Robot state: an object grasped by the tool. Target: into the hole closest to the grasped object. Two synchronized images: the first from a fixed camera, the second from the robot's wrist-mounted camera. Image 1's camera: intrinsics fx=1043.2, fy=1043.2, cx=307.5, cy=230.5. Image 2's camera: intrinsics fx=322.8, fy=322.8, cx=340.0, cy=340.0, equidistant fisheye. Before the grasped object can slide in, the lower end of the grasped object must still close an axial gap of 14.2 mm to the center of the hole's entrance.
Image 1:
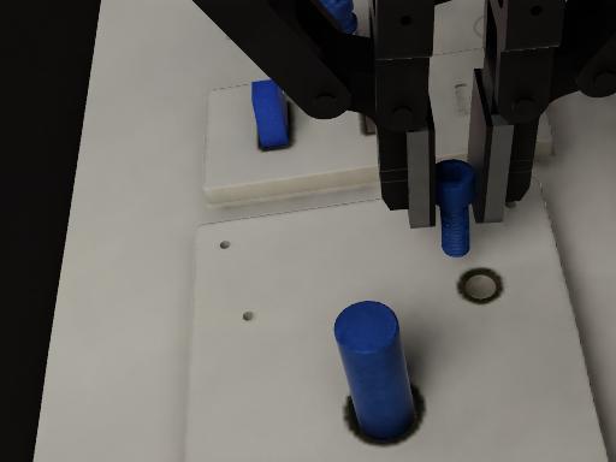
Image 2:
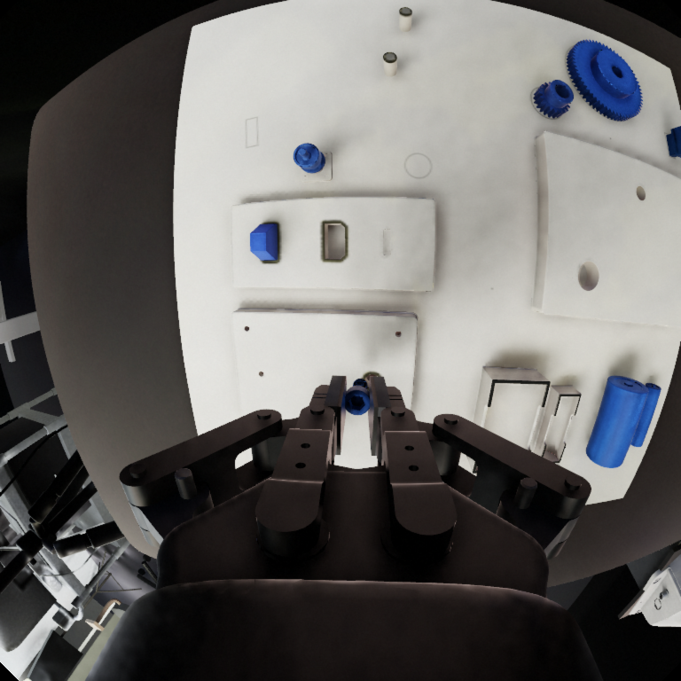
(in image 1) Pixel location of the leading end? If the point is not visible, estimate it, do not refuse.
[455, 248]

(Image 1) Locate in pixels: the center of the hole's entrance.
[480, 285]

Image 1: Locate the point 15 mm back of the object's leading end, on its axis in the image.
[453, 209]

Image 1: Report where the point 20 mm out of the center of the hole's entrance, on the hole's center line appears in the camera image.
[477, 242]

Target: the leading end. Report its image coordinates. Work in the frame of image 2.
[360, 385]

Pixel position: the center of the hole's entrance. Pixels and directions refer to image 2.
[372, 381]

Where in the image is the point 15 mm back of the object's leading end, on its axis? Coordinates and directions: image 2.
[358, 393]

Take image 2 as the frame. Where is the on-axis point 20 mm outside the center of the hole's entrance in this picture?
[370, 396]

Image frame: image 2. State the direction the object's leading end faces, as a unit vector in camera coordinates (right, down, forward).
[0.11, -0.16, 0.98]

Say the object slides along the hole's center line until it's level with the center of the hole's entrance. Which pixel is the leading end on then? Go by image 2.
[362, 375]

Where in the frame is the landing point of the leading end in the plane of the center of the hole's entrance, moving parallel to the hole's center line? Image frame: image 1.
[458, 278]

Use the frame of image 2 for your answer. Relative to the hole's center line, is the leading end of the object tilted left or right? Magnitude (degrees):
1° left

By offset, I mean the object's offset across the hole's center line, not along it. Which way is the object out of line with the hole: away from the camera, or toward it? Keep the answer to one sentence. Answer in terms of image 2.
It is out of line toward the camera.

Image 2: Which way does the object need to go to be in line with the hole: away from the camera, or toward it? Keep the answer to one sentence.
It needs to go away from the camera.

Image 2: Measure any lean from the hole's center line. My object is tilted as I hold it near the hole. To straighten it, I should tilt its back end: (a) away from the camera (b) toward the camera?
a

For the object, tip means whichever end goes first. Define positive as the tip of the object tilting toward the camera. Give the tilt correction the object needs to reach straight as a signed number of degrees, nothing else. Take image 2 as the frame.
7

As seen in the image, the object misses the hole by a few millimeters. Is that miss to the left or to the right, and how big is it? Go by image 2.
To the left, 6.3 mm

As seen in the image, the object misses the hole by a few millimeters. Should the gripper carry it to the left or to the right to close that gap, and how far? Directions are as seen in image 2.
To the right, 6.3 mm

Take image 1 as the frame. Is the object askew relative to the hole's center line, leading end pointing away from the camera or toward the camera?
toward
